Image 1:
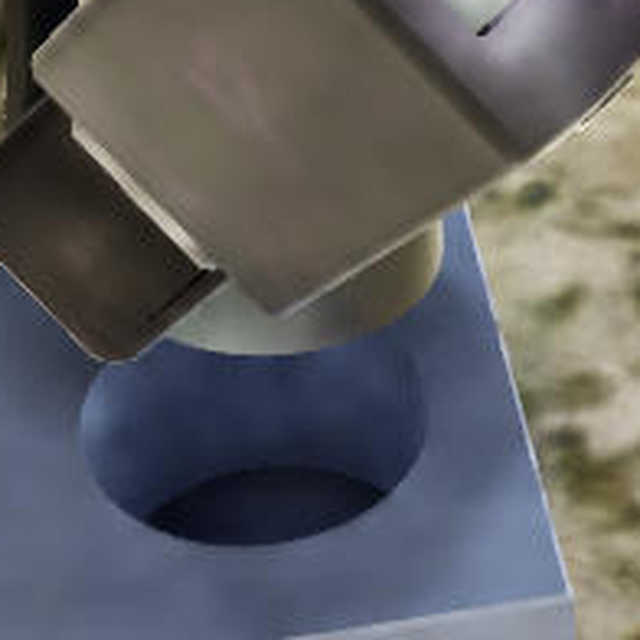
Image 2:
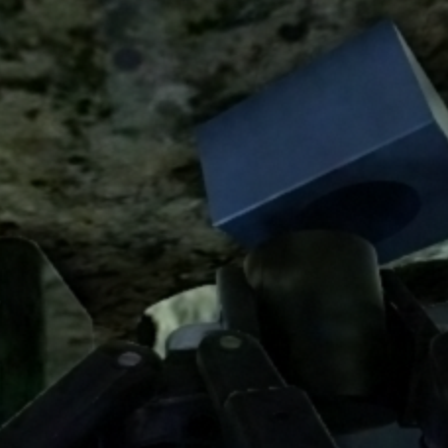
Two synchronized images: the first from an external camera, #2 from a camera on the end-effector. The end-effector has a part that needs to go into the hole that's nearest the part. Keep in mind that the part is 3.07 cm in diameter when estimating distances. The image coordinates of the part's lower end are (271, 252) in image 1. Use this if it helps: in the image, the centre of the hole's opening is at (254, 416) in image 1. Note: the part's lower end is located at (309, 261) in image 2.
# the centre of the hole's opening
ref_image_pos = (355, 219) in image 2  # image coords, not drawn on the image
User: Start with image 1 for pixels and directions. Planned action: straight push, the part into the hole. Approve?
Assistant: Not yet. Tilt the part's rear end 3° left and 7° toward the camera, pivoting on its leading end. Shift the part 3 mm left and 13 mm toward the camera. Then guide it straight in.
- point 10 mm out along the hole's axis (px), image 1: (245, 335)
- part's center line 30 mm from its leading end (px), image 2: (322, 385)
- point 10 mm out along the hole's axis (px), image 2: (366, 255)
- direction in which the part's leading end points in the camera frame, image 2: [0.02, -0.86, 0.52]
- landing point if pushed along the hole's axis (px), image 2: (301, 233)
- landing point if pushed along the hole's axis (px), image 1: (277, 315)
